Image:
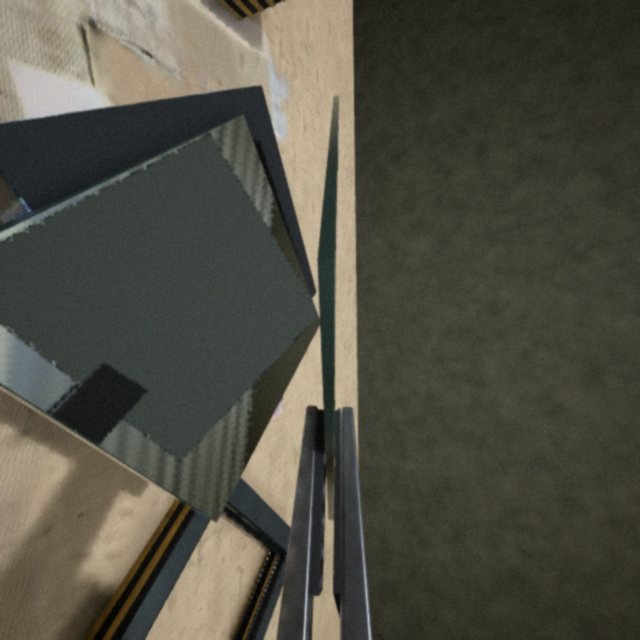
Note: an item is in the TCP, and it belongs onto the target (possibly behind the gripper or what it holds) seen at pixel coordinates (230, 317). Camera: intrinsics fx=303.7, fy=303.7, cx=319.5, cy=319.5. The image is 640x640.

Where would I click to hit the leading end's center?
(330, 305)
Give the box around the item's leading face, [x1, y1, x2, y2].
[316, 95, 333, 519]
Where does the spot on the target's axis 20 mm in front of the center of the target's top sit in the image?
(259, 319)
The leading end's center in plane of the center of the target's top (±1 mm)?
No
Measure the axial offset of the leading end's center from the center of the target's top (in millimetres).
51.4 mm
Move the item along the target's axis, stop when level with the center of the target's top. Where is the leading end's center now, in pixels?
(254, 302)
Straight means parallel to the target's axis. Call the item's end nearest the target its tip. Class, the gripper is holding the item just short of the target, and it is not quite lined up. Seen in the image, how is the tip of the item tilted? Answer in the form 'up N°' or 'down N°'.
down 2°
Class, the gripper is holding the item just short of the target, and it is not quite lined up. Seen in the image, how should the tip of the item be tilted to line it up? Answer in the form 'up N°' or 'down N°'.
up 2°
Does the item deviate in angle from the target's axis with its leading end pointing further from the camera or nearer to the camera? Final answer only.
Nearer
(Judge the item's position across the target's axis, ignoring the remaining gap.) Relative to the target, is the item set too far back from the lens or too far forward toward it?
Too far back from the lens, 19.8 mm.
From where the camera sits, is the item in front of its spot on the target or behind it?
behind
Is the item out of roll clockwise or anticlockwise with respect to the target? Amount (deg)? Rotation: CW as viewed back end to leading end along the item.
0 degrees
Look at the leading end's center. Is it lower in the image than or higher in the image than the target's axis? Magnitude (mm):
Higher, 9.4 mm
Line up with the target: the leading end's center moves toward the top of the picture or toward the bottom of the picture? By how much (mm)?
Down, 9.4 mm
